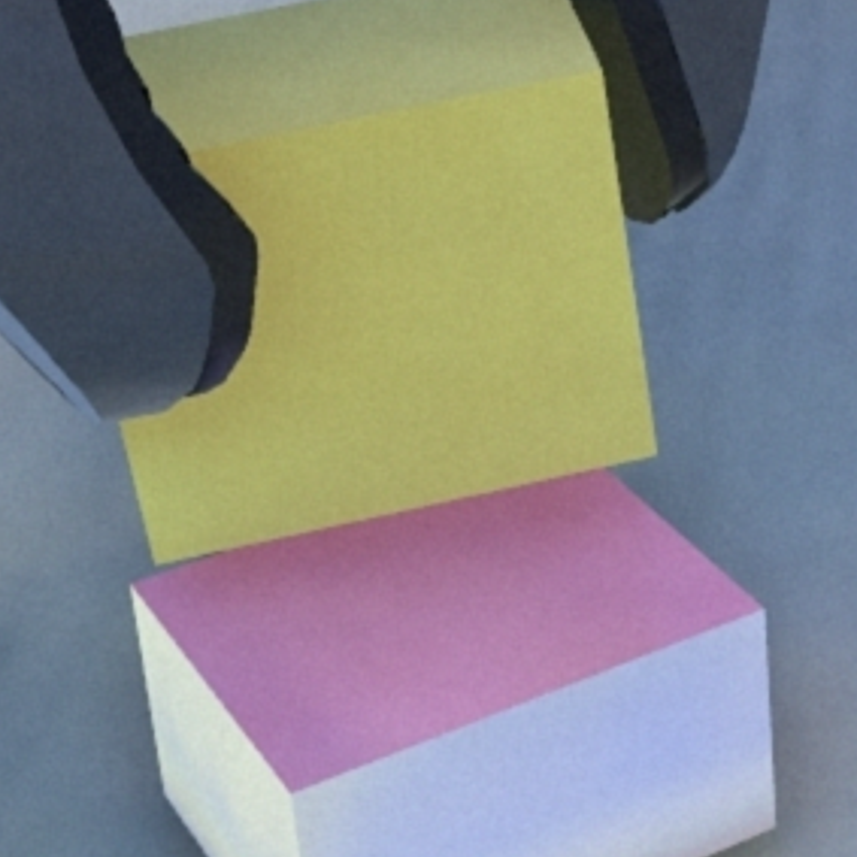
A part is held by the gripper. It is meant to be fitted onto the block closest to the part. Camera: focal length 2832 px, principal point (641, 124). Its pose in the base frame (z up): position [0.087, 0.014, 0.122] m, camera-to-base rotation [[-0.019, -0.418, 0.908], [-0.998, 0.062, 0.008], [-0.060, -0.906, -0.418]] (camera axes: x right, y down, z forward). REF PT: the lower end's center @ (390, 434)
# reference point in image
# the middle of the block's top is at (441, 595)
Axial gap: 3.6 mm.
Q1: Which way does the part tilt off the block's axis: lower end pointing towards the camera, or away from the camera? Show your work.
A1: Lower end at (390, 434)
20 mm back along its center line: (336, 150)
If it were straight, that would be at (357, 140)
The difference has a component of 6.3 px towards the camera
At about 7.13 px/mm, that's 6.3 / 7.13 = 0.9 mm
Its upper end leans asin(0.9 / 20) = 3° that way, so its lower end points away from the camera
So: away

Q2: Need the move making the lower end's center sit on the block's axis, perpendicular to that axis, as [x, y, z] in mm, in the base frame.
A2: [-12.5, -3.4, 0.0]

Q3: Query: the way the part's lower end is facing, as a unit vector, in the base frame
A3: [0.05, -0.06, -1.00]

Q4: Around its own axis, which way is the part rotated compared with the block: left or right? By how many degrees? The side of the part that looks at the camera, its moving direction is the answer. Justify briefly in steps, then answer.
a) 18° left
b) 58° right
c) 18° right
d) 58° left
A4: Across its lower end, its midline runs from (146, 487) to (628, 382)
Matched to the block, that would run from (163, 527) to (602, 347)
So it's rolled about 18° left
So: a

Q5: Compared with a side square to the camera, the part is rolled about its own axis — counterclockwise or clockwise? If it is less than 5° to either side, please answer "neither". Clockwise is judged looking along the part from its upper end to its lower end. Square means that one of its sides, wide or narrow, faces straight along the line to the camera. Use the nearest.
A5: neither

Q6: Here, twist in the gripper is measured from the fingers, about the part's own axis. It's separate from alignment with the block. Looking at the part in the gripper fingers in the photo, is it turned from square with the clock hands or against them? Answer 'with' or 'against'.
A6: with

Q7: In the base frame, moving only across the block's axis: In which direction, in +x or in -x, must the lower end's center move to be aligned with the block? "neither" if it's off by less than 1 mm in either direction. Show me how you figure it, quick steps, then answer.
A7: Move right ≈ 1.9 mm, along [0.11, -0.99, 0.00]
Move away from the camera ≈ -12.8 mm, along [0.99, 0.11, 0.00]
x: 1.9 × 0.11 + -12.8 × 0.99 = -12.5 mm
So: -x

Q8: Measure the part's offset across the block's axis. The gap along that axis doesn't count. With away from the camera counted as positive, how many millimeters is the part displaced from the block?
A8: 12.8 mm

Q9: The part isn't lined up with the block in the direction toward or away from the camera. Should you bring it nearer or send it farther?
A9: Nearer

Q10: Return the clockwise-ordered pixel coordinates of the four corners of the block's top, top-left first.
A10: (127, 583), (566, 431), (767, 609), (289, 795)

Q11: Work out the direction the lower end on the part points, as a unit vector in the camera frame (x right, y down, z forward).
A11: [0.12, 0.88, 0.46]

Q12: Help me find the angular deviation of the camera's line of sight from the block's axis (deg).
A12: 56

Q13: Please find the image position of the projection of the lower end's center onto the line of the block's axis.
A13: (435, 543)

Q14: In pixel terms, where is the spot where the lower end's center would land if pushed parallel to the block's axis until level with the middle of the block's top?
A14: (396, 484)
